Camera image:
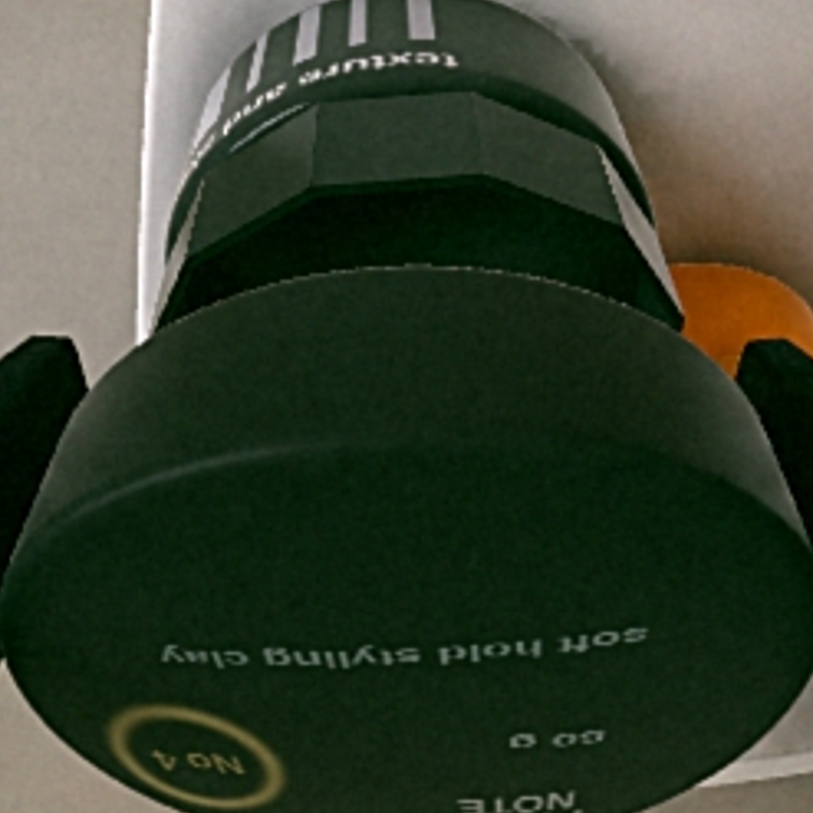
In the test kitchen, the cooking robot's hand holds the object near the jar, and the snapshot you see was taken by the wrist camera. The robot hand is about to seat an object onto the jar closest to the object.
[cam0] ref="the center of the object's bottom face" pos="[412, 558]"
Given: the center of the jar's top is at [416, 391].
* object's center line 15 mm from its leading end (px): [411, 683]
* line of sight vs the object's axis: 52°
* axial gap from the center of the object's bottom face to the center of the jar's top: 25.3 mm
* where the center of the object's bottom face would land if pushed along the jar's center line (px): [408, 373]
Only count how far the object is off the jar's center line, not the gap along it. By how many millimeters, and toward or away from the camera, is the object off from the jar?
3.2 mm toward the camera.
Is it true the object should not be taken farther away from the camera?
No
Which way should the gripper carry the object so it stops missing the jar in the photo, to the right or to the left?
It should carry it to the right.
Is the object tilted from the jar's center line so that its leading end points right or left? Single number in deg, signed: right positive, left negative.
1
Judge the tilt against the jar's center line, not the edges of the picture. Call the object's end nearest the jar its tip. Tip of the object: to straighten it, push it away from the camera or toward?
Toward
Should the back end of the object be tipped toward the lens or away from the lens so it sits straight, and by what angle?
Away from the lens, 8°
